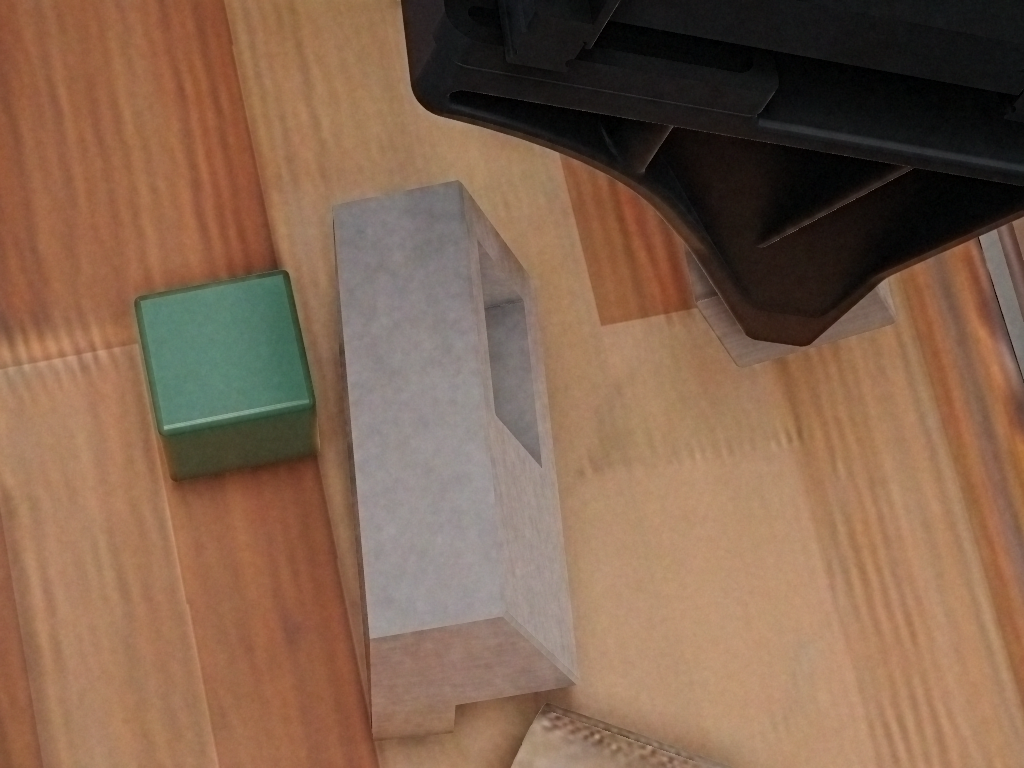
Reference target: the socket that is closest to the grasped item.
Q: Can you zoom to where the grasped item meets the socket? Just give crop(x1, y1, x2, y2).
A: crop(300, 20, 910, 630)
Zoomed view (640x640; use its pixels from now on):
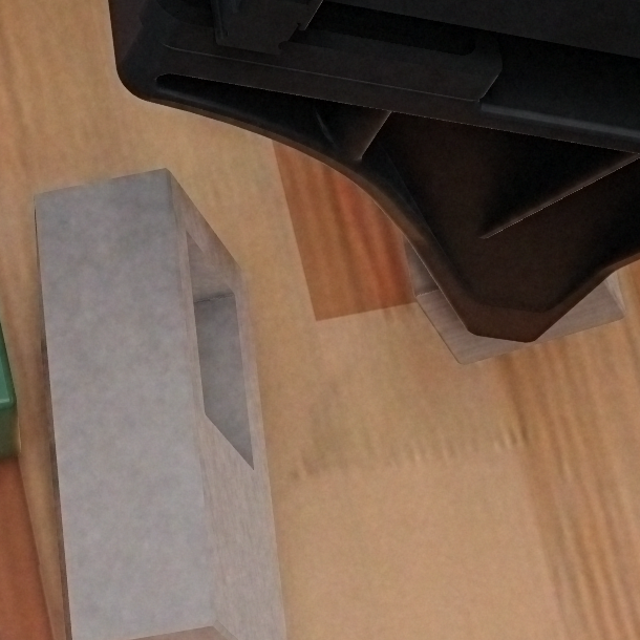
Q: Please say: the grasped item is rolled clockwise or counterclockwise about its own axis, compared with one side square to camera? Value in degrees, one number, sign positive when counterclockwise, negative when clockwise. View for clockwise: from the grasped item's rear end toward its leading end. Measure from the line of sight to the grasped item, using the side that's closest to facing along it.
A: -28.2
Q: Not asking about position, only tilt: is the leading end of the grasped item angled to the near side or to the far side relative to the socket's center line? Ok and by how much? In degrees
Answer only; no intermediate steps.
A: 1.2° to the far side
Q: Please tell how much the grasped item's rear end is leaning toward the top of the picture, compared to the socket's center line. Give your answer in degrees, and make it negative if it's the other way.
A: +5.9
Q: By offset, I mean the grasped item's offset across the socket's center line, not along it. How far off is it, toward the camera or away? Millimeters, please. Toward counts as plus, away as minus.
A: -1 mm
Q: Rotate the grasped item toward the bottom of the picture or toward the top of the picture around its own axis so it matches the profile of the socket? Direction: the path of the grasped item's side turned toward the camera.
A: Down
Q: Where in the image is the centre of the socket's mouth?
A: (220, 352)
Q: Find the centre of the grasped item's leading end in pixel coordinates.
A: (420, 254)
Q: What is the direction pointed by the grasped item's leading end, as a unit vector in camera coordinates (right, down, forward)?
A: [-0.93, 0.28, 0.23]
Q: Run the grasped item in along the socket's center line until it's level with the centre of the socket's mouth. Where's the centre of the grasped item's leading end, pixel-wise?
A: (211, 294)
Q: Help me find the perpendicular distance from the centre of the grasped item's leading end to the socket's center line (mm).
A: 10
